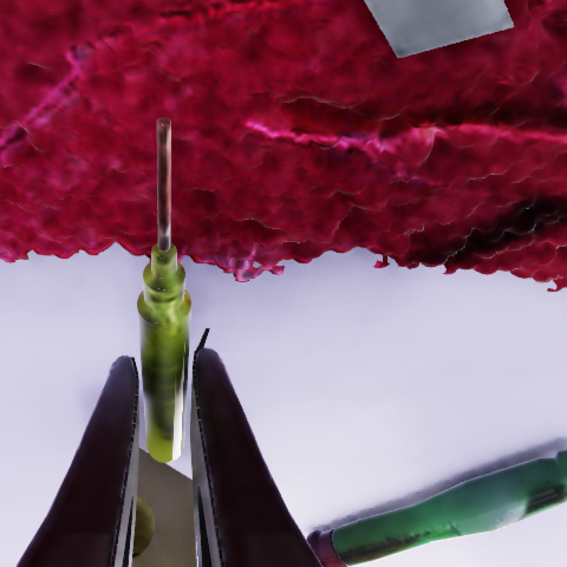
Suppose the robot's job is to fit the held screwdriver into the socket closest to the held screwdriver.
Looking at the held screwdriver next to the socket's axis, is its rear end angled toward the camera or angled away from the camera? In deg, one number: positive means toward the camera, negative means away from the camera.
0

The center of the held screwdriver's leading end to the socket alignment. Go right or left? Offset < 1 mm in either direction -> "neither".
left

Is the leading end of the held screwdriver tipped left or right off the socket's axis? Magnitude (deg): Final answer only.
0°

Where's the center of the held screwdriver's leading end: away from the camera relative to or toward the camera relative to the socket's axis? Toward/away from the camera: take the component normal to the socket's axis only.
away

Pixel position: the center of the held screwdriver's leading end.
[165, 443]

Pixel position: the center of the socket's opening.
[127, 526]

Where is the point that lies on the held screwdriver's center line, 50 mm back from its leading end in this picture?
[164, 291]

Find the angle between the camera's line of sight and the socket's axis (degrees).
18°

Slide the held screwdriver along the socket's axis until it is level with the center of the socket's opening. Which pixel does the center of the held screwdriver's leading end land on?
[166, 483]

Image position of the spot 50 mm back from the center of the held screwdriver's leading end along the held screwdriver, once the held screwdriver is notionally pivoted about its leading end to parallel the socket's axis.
[161, 291]
